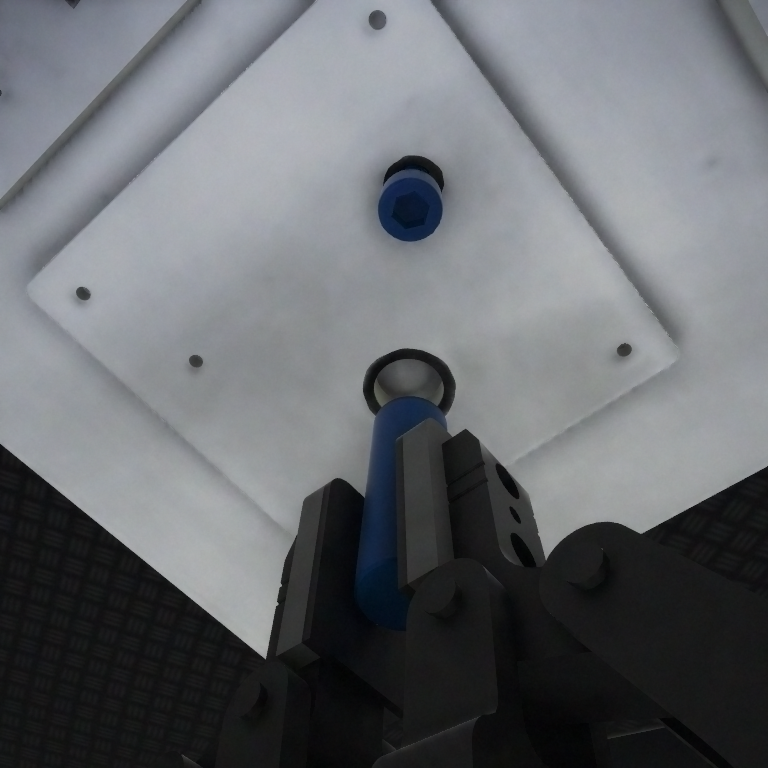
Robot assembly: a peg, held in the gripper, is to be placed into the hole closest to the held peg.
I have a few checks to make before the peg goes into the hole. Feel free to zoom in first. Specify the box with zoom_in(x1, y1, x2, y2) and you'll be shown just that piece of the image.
zoom_in(320, 290, 510, 480)
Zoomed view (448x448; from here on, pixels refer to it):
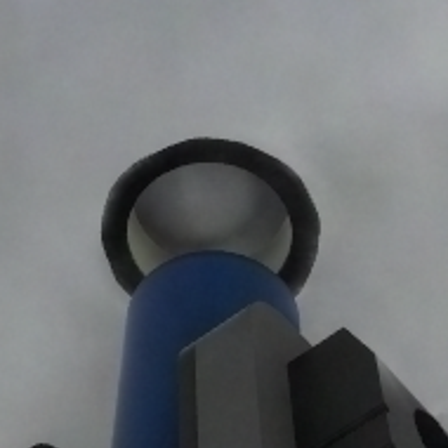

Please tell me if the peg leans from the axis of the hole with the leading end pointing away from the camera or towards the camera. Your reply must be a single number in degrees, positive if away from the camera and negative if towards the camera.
0

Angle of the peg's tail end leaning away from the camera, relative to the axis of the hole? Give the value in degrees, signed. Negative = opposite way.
0

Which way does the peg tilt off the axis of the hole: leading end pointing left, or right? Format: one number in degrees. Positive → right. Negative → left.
0

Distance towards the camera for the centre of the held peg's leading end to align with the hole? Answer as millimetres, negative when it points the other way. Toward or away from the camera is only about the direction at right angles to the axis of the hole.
-4.9

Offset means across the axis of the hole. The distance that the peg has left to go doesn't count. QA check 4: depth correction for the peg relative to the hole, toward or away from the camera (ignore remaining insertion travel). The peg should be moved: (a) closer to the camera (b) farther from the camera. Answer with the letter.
b
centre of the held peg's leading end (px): [212, 322]
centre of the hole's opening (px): [209, 236]
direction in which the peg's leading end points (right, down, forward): [0.05, -0.48, 0.87]
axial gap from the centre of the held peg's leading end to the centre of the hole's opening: 24.9 mm
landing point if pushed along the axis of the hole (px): [217, 194]
